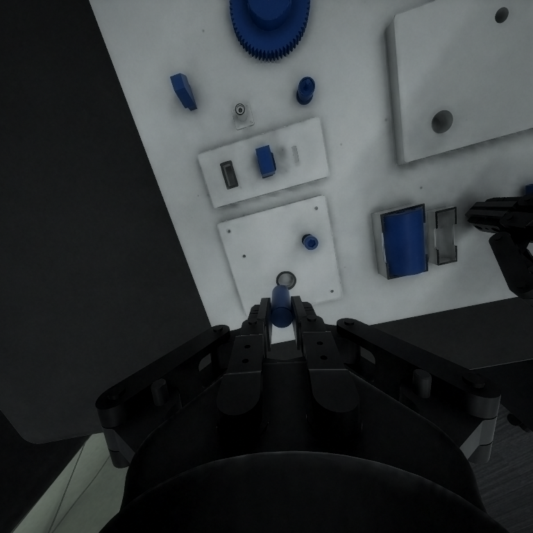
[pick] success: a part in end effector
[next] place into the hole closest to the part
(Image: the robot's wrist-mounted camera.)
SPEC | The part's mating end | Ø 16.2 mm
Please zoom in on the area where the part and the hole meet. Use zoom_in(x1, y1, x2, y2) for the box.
zoom_in(220, 250, 320, 350)
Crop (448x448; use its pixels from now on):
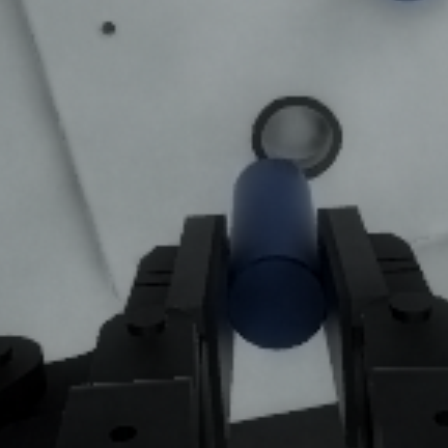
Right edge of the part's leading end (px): (310, 191)
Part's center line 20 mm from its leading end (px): (273, 230)
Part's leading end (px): (271, 194)
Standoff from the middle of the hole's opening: 33.7 mm
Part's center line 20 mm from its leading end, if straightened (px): (273, 237)
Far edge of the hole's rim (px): (299, 172)
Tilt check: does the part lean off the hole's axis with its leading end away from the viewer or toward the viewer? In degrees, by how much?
4.0° away
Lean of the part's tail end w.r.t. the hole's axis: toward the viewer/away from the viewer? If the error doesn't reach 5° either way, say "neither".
neither
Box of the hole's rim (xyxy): [261, 106, 332, 172]
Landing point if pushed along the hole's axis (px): (269, 138)
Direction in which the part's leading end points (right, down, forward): [0.05, -0.21, 0.98]
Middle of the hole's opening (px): (297, 139)
